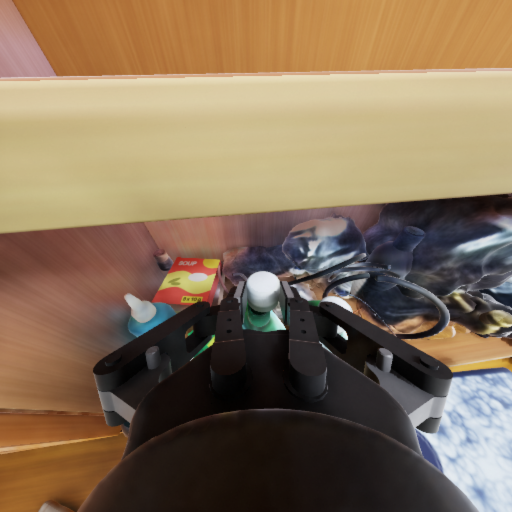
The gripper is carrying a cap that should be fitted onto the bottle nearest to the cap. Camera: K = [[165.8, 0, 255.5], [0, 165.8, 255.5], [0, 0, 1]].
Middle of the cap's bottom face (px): x=263, y=298
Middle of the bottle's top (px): x=259, y=306
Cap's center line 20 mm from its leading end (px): x=263, y=284
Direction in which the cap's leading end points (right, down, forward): [0.02, 0.79, 0.61]
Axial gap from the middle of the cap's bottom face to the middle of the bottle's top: 2 mm
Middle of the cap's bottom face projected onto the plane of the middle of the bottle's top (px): x=263, y=299
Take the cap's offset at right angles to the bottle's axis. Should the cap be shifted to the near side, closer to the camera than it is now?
Yes
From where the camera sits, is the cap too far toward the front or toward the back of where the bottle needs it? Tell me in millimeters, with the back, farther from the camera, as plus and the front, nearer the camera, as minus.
+7 mm
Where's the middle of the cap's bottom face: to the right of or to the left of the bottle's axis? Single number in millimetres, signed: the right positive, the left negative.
4
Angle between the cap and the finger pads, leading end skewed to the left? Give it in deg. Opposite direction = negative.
0
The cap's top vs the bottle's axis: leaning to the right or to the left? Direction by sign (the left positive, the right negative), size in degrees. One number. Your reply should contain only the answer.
0
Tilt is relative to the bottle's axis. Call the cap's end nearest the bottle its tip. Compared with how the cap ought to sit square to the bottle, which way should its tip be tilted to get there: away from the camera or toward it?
Away from the camera
